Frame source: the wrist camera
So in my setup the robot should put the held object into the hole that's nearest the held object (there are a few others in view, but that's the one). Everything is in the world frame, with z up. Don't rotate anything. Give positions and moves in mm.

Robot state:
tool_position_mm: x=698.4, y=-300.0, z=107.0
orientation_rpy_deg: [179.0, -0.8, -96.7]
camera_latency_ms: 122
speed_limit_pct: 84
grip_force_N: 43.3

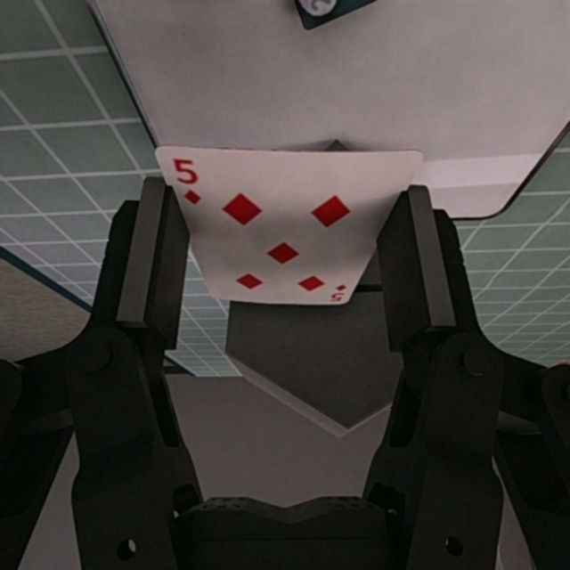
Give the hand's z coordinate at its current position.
107.0 mm

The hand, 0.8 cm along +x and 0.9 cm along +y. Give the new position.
x=706.4, y=-291.0, z=107.0
